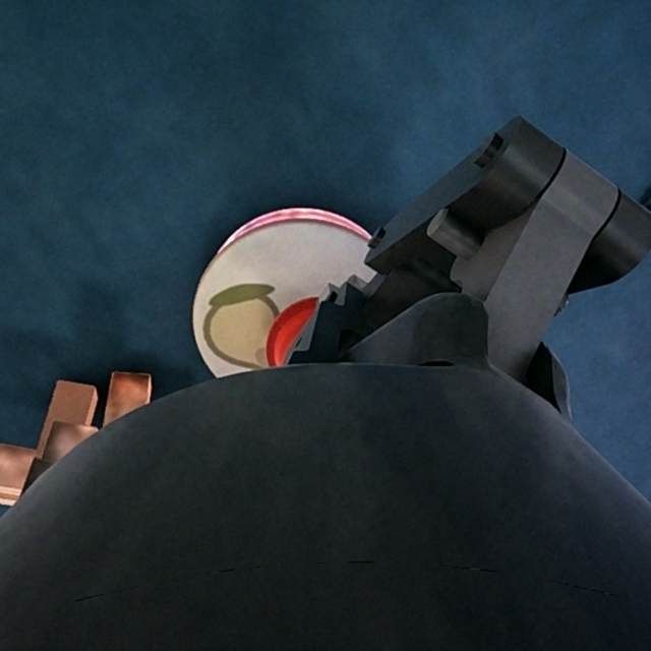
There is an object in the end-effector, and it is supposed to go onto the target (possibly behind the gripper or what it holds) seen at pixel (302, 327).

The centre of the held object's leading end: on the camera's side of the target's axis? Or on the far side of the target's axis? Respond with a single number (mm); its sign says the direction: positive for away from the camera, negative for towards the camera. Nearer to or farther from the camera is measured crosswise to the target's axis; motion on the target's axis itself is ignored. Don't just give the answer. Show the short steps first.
Leading end at [317, 346], target at [302, 327]
Gap along the axis ≈ 6.9 mm
Pushed straight on, it lands at [317, 336]
Its miss has a component of 9.5 px away from the camera
Scale that way ≈ 2.64 px/mm
Offset = 9.5 / 2.64 = 3.6 mm
So: 3.6
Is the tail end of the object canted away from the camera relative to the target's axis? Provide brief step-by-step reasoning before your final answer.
Leading end at [317, 346]
10 mm back along its center line: [322, 358]
If it were straight, that would be at [318, 363]
The difference has a component of 4.4 px towards the camera
At about 2.77 px/mm, that's 4.4 / 2.77 = 1.6 mm
Its tail end leans asin(1.6 / 10) = 9° that way, so its leading end points away from the camera
So: no
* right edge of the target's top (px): [409, 322]
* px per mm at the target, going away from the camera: 2.7
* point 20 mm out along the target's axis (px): [302, 358]
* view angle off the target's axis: 29 degrees
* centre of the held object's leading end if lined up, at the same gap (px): [302, 337]
